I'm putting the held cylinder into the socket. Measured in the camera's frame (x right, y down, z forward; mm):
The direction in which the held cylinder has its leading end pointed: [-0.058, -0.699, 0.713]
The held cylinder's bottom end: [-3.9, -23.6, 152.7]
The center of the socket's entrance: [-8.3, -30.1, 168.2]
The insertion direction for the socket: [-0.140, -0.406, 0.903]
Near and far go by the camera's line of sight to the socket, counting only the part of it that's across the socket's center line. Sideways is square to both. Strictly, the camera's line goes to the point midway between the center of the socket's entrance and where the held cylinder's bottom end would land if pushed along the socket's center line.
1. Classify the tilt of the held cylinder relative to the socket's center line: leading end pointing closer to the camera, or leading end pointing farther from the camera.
closer
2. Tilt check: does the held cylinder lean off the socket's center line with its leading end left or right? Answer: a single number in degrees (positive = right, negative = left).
11.1
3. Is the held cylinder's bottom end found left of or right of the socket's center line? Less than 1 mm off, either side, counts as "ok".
right
